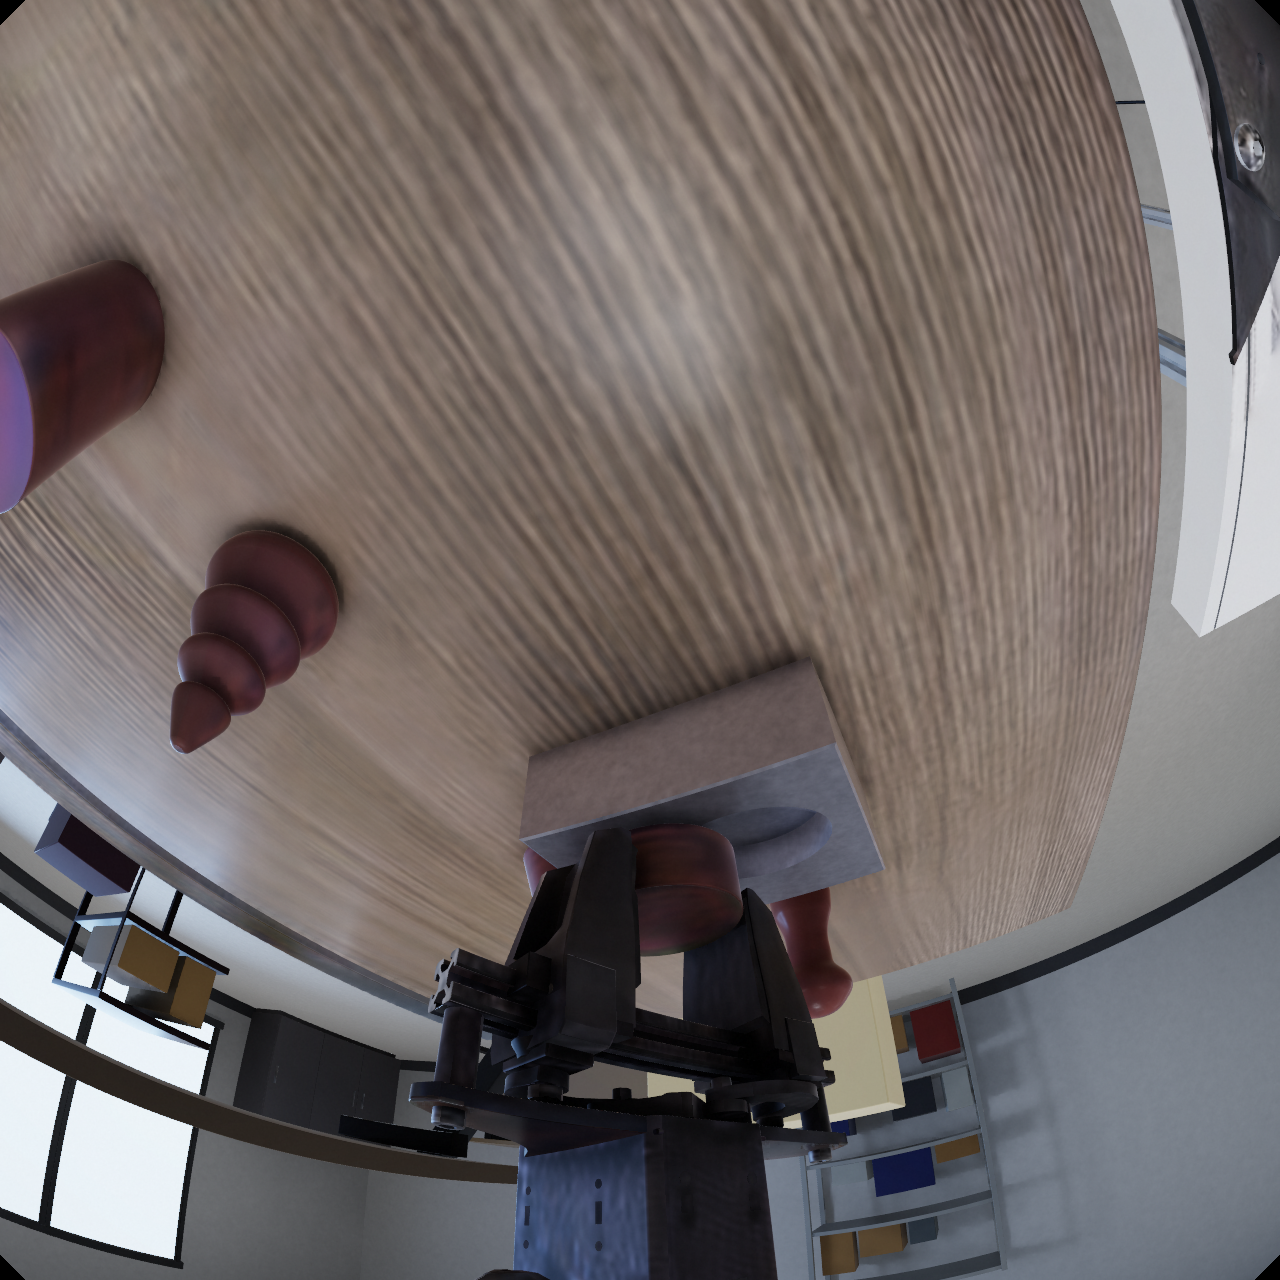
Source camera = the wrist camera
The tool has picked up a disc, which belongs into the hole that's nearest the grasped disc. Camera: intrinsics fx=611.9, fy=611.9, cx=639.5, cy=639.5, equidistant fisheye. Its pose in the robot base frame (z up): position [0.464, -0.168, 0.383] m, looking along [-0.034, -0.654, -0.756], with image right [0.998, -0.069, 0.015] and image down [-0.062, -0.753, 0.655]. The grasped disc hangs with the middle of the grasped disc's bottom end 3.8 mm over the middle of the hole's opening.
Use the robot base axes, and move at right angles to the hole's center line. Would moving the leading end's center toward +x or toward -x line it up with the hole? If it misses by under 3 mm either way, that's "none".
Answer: +x
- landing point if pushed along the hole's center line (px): x=655, y=852
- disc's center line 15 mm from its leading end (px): x=658, y=914
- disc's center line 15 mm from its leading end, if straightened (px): x=658, y=917
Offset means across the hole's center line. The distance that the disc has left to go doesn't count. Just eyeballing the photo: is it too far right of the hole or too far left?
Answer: It's too far left.
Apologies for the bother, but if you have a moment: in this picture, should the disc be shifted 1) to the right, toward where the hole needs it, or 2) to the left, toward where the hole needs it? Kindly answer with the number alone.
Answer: 1
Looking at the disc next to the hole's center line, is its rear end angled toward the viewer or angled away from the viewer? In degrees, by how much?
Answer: toward, 8 degrees
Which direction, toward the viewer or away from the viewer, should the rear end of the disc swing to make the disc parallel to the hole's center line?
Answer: away
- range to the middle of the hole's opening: 16.4 cm
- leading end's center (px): x=656, y=865
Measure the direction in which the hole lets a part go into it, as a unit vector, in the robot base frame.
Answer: [0.00, 0.00, -1.00]
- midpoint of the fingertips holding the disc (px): x=663, y=885
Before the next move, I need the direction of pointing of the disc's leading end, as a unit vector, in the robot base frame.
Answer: [-0.01, -0.14, -0.99]
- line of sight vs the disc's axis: 54 degrees
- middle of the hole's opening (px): x=751, y=846
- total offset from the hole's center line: 25 mm
